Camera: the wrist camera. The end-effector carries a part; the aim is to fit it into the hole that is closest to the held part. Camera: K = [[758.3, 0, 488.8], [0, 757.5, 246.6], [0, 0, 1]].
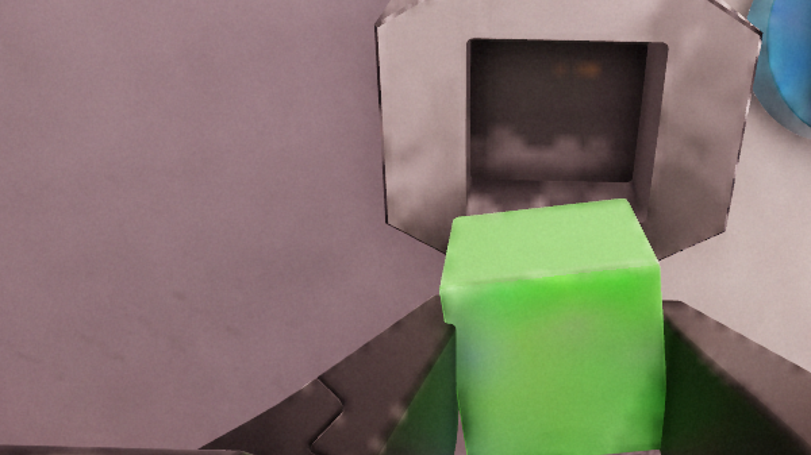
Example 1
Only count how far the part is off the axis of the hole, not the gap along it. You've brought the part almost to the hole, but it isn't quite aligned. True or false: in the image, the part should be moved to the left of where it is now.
False
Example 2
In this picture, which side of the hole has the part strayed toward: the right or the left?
It has strayed toward the left.
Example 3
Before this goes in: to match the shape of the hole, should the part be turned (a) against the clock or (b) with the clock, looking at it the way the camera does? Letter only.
b
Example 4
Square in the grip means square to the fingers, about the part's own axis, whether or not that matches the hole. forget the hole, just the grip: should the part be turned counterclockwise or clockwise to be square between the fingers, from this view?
clockwise
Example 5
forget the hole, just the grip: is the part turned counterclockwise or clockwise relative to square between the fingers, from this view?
counterclockwise
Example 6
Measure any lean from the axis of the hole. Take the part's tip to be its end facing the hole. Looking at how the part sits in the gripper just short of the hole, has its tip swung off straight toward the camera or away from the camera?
Its tip has swung 8° away from the camera.
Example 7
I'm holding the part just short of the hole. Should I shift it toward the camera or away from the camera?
I should shift it toward the camera.
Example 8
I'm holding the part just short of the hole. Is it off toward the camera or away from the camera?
It's off away from the camera.
